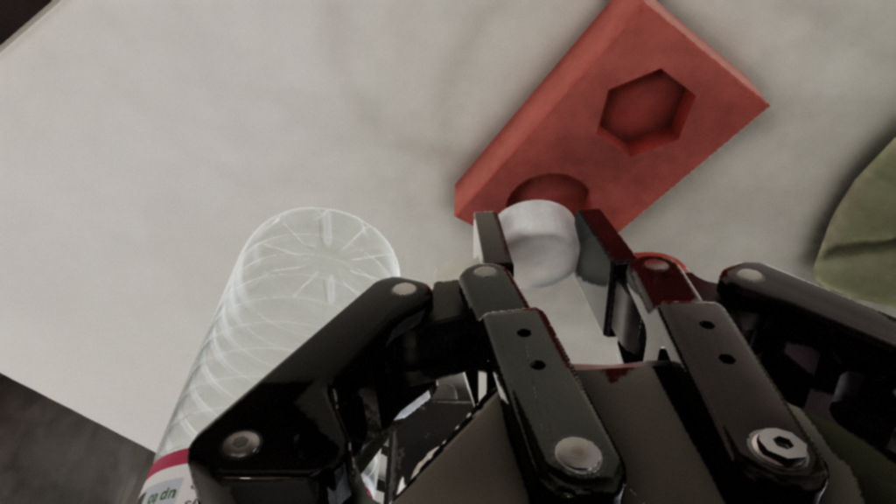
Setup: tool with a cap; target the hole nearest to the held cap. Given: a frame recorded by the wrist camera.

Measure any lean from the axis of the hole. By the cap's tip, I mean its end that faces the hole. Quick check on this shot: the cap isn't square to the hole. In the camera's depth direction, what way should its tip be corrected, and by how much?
Away from the camera, 4°

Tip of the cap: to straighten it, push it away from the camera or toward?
Away

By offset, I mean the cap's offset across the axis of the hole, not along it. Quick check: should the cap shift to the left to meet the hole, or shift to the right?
It should shift to the right.

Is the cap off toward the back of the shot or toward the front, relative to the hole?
Toward the front

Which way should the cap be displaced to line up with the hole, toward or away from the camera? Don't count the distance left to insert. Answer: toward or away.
away

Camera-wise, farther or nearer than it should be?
Nearer
